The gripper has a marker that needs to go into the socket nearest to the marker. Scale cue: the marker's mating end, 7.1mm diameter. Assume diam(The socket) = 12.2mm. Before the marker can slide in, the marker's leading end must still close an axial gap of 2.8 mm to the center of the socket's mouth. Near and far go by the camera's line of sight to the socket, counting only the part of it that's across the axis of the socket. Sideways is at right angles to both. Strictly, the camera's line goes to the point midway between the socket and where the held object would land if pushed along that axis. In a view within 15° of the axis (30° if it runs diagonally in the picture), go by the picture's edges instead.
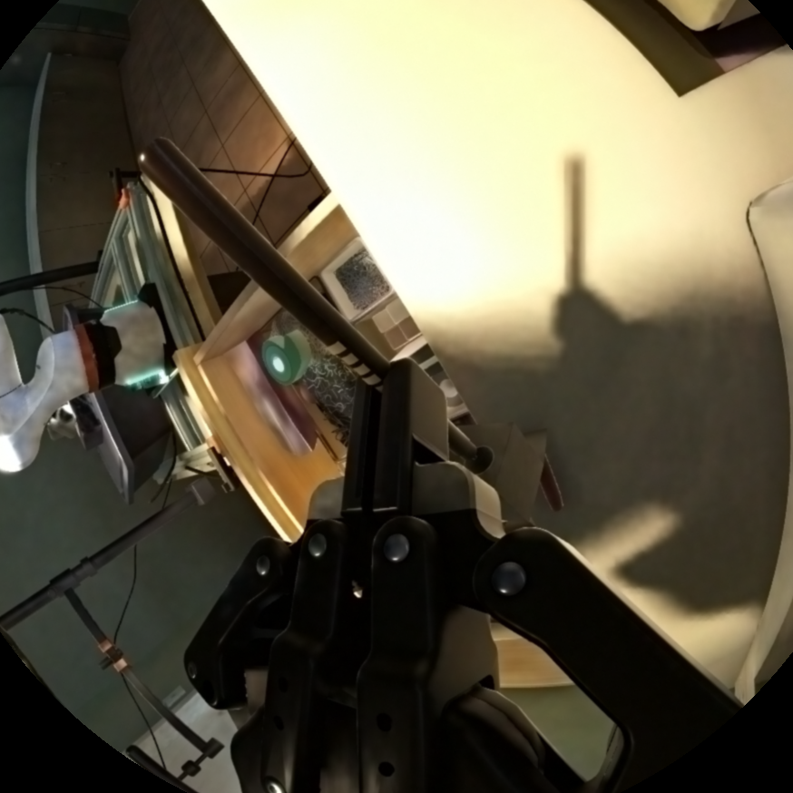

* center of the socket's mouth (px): (478, 460)
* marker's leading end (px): (475, 457)
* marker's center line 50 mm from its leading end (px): (402, 393)
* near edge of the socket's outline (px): (487, 468)
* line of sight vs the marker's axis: 30°
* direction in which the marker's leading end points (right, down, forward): [0.53, 0.57, 0.63]
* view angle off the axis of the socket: 43°
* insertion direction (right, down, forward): [0.60, 0.68, 0.42]
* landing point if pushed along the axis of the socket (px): (478, 461)

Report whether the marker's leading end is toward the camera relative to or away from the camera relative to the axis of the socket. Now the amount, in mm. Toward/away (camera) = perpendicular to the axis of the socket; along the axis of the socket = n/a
toward, 0.5 mm

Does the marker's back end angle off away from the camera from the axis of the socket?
no

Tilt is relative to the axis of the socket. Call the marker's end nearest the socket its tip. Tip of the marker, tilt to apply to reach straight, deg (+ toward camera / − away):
14°
